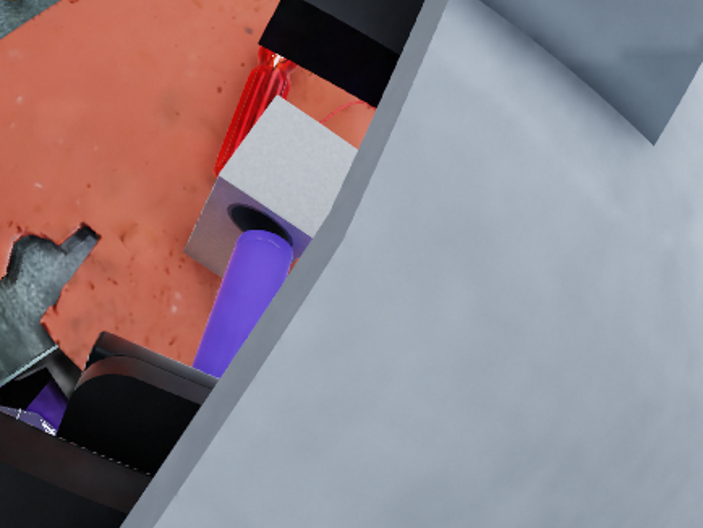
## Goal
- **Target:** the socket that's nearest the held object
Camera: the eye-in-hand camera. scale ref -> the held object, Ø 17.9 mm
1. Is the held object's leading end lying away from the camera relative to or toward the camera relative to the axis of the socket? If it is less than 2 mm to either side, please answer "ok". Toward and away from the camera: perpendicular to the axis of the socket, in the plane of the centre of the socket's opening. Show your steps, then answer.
Leading end at [265, 246], socket at [259, 227]
Gap along the axis ≈ 2.7 mm
Pushed straight in, it lands at [269, 239]
Its miss has a component of 4.6 px away from the camera
Scale that way ≈ 1.24 px/mm
Offset = 4.6 / 1.24 = 3.7 mm
Answer: away
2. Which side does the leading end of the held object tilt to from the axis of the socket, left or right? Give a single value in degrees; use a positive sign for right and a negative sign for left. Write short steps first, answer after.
Leading end at [265, 246]
30 mm back along its center line: [238, 330]
If it were straight, that would be at [215, 327]
The difference has a component of 20.4 px right
At about 3.5 px/mm, that's 20.4 / 3.5 = 5.8 mm
Its back end leans asin(5.8 / 30) = 11° that way, so its leading end points left
Answer: -11
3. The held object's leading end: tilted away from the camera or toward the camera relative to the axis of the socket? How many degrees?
away, 14°
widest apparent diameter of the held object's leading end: 58 px
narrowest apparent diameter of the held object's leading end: 33 px
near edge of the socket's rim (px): [266, 215]
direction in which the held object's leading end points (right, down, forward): [0.25, -0.80, 0.54]
